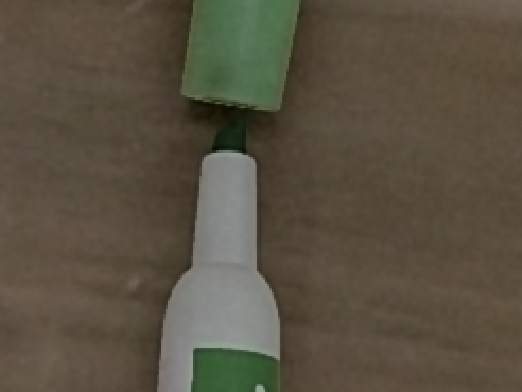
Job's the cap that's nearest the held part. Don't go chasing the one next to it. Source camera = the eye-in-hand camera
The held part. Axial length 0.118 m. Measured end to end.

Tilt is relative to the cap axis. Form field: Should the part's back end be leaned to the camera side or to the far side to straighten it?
The back end should be leaned 20.4° to the far side.
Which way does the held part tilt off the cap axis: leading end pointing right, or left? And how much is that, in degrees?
Left, 6.4°
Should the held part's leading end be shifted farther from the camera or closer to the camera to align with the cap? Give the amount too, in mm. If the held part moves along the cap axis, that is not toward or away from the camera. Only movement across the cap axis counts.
Can't tell exactly from this view: probably between 5.0 mm closer and 23.0 mm farther. A closer look or another angle would help.
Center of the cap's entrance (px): [230, 102]
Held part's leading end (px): [236, 117]
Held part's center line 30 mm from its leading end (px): [227, 321]
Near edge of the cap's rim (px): [230, 101]
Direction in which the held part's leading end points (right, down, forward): [0.05, -0.85, 0.53]
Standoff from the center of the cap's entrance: 2.3 mm
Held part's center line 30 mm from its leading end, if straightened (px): [202, 322]
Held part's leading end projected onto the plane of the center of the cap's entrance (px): [238, 102]
